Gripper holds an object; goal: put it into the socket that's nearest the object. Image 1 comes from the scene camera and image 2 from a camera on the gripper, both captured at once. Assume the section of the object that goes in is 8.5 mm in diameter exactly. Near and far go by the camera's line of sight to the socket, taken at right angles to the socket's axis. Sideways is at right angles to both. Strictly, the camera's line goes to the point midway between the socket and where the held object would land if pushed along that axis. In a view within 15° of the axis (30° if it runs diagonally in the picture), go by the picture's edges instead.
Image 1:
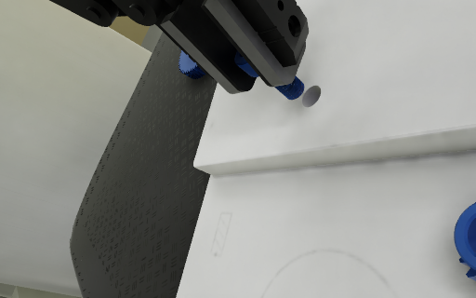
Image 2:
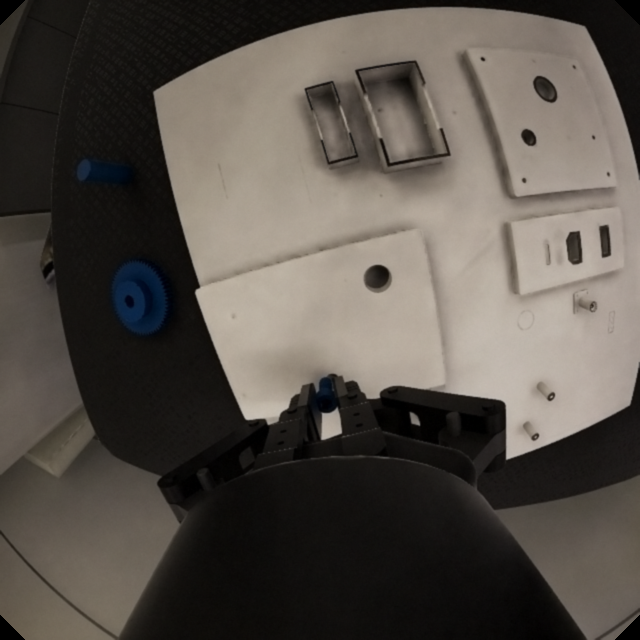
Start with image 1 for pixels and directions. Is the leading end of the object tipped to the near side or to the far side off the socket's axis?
far side
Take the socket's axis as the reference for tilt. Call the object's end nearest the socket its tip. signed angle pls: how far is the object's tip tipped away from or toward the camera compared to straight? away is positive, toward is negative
+6°
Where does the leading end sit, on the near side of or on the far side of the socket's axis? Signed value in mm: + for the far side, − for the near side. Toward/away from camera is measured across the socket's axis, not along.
4.0
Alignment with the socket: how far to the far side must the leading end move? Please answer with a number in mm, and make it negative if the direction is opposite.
-4.0
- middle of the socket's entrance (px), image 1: [311, 96]
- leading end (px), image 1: [295, 91]
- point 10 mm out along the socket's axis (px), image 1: [293, 83]
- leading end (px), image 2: [325, 382]
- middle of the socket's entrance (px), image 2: [332, 379]
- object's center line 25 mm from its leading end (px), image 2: [326, 402]
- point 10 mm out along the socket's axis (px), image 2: [331, 387]
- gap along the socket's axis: 4.3 mm
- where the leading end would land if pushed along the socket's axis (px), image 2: [326, 379]
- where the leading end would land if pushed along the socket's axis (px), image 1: [303, 96]
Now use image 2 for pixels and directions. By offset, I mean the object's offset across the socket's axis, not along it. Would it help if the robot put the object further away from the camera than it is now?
No
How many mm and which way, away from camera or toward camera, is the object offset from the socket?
0.7 mm away from the camera.
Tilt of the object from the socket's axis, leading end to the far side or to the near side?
far side
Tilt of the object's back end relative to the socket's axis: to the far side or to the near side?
near side
